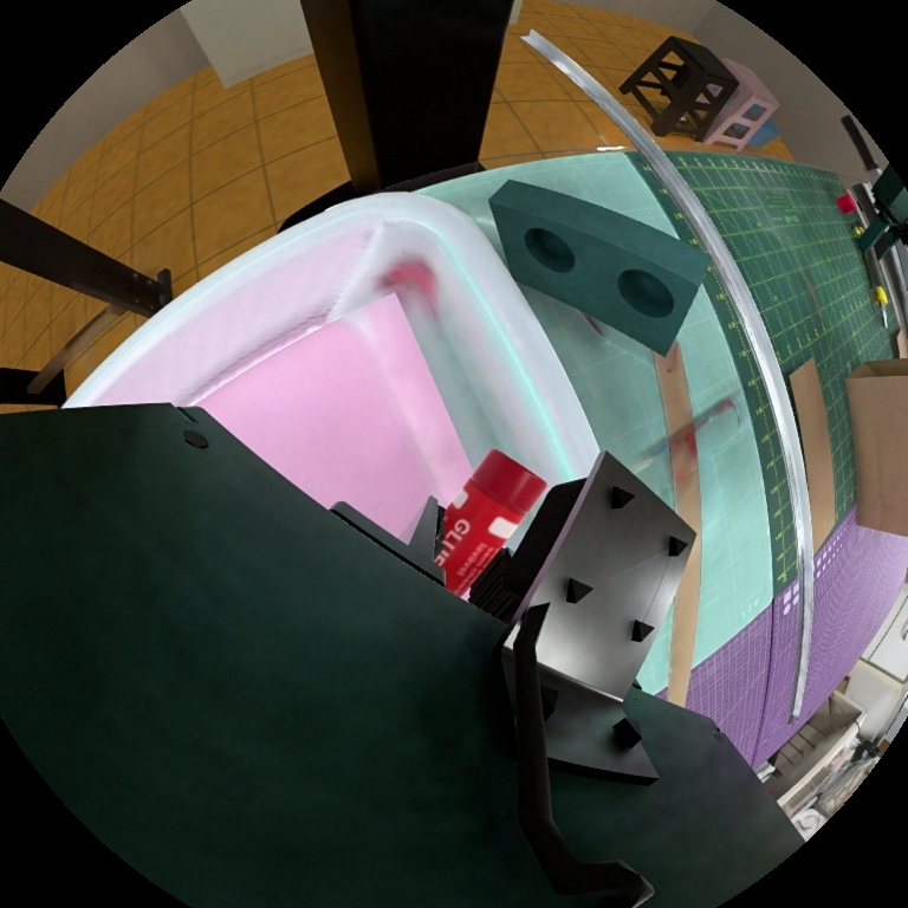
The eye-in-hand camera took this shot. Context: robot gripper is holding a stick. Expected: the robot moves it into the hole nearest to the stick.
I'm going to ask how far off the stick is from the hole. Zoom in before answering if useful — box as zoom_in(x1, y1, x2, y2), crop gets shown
zoom_in(320, 200, 770, 650)
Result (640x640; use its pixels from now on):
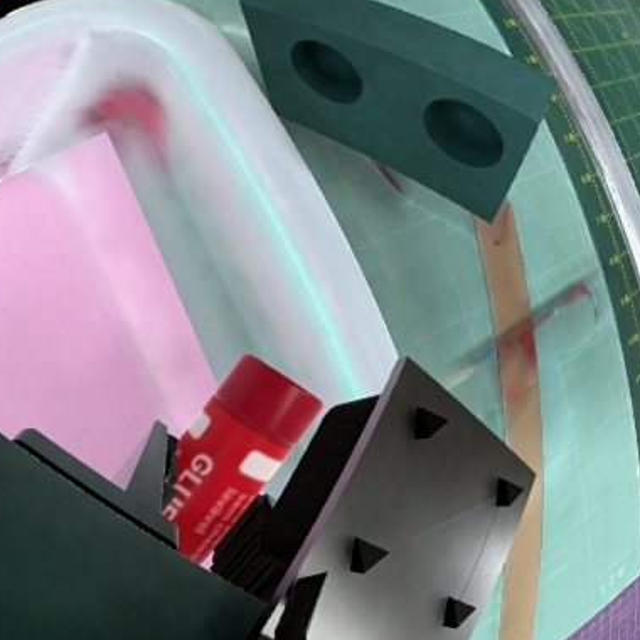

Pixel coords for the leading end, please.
(285, 377)

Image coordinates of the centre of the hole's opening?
(462, 134)

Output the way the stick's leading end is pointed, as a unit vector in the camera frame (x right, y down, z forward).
[0.55, -0.84, -0.06]

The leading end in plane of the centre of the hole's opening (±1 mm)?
no

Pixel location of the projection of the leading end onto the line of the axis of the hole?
(301, 388)

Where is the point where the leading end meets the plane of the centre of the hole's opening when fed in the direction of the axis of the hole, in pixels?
(448, 126)

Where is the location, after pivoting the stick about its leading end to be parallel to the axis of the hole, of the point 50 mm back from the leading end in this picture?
(181, 520)

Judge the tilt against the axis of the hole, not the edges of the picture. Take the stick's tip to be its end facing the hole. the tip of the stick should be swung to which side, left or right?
right

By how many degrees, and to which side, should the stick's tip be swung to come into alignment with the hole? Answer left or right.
2 degrees, right

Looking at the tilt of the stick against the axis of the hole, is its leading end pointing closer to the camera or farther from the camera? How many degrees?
closer, 3 deg

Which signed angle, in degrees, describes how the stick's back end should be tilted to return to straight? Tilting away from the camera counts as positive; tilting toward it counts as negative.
-3°

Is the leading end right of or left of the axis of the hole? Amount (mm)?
left, 5.2 mm

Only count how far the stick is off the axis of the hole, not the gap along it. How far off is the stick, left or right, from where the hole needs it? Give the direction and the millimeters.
5.2 mm left
